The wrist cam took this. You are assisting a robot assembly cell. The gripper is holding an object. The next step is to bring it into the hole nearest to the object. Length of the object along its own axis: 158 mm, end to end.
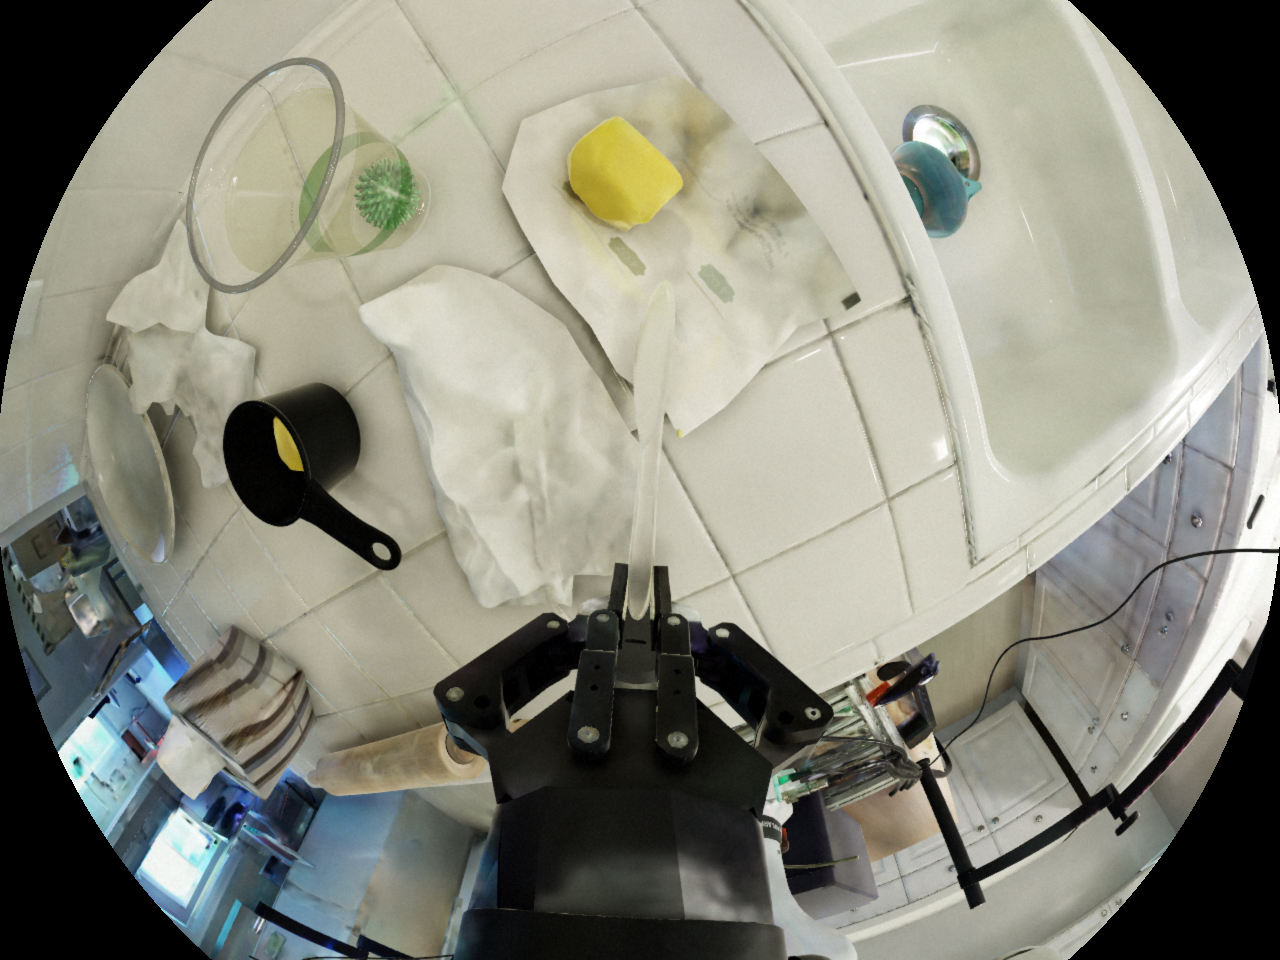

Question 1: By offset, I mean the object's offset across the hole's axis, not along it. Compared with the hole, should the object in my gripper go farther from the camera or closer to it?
It should go farther from the camera.
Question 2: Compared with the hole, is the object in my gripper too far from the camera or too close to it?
It's too close to the camera.
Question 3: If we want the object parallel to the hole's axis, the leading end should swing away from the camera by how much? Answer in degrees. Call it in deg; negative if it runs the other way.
1
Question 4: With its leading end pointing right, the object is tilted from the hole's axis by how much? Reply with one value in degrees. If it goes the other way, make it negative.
-1
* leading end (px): [636, 619]
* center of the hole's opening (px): [635, 641]
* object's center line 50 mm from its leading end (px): [643, 531]
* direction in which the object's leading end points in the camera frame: [-0.07, 0.93, 0.35]
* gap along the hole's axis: 19 mm
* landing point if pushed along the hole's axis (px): [634, 646]
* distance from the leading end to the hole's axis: 4 mm
